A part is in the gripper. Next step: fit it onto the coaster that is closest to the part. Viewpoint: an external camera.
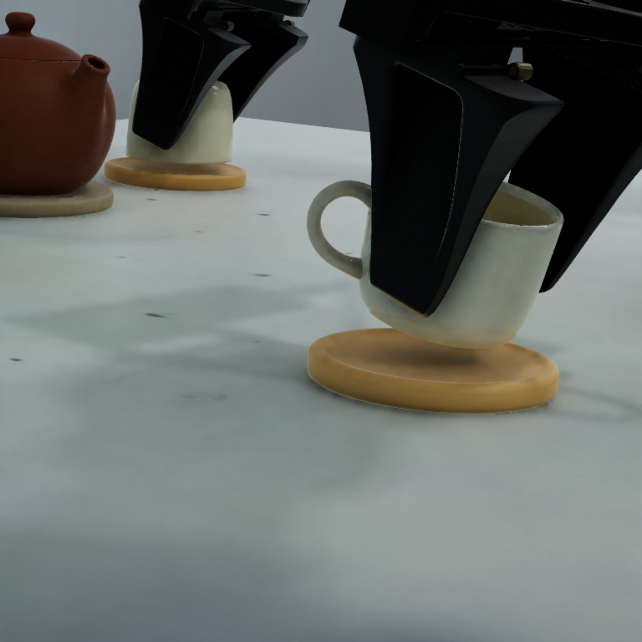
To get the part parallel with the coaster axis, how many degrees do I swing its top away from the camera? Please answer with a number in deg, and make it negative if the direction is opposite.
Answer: 6
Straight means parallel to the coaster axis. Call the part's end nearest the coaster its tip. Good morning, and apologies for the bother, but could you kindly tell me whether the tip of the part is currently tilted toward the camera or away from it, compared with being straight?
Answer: Away
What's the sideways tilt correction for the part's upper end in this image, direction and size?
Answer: Left, 10°
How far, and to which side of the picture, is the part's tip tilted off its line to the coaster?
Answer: 10° to the left
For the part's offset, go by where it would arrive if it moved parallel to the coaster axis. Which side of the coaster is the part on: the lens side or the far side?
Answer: the far side
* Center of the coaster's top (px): (433, 358)
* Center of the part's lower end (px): (435, 321)
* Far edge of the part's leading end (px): (438, 299)
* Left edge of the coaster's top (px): (307, 347)
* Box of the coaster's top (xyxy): [308, 330, 559, 390]
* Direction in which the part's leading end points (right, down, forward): [-0.24, 0.92, 0.32]
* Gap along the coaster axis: 10.3 mm
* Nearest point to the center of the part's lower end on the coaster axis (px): (436, 324)
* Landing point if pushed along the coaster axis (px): (432, 355)
